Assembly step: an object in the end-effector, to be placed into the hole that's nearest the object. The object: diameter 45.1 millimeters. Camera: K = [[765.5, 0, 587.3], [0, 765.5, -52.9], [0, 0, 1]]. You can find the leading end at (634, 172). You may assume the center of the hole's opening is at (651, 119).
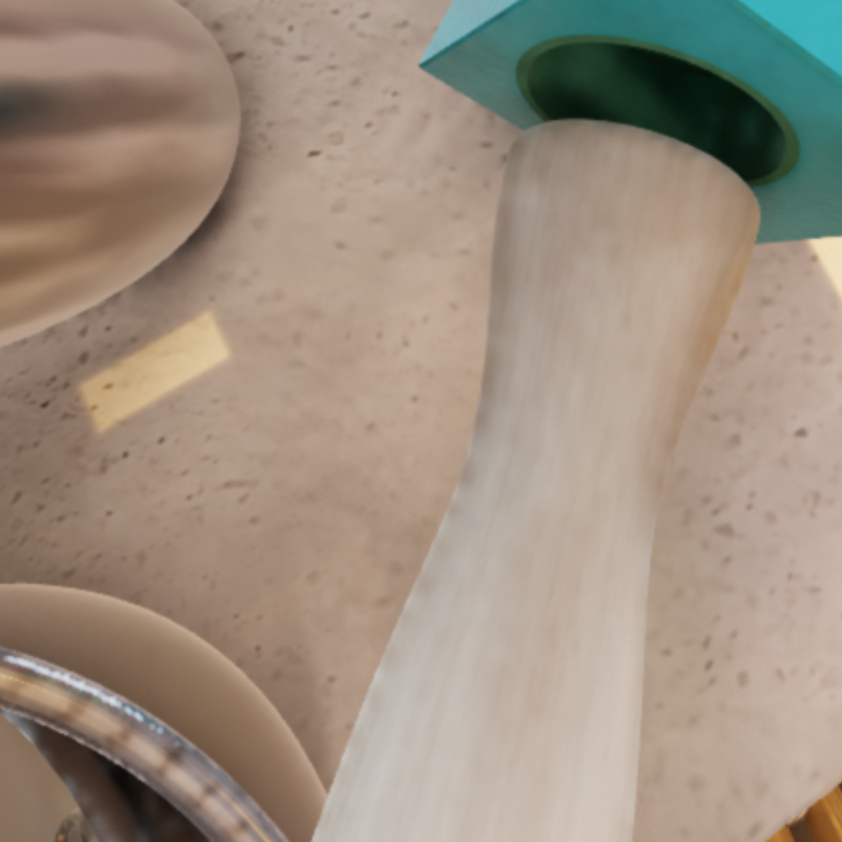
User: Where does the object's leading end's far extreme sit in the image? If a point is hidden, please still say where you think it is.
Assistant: (622, 211)

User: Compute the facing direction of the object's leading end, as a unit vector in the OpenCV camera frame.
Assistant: [0.27, -0.76, 0.59]

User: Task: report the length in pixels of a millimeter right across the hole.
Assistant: 5.7

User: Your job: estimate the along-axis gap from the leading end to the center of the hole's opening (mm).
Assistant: 6.9

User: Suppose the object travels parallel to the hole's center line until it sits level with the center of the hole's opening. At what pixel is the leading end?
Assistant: (645, 138)

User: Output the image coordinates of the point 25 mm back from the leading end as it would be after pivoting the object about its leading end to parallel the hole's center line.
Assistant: (590, 316)

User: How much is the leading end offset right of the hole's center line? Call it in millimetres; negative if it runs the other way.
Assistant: 0.0

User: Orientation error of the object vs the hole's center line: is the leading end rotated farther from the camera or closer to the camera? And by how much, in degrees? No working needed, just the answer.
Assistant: 0 deg

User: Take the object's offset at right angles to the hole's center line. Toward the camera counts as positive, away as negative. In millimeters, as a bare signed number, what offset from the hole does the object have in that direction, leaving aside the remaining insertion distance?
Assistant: -8.3

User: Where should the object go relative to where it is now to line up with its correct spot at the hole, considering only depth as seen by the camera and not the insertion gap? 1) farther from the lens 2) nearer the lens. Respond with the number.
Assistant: 2

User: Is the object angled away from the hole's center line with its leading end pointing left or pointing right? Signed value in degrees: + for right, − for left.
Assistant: -3

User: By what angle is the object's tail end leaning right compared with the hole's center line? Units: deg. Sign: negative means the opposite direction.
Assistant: 3

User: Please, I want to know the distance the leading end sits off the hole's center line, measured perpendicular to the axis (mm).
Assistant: 8.3
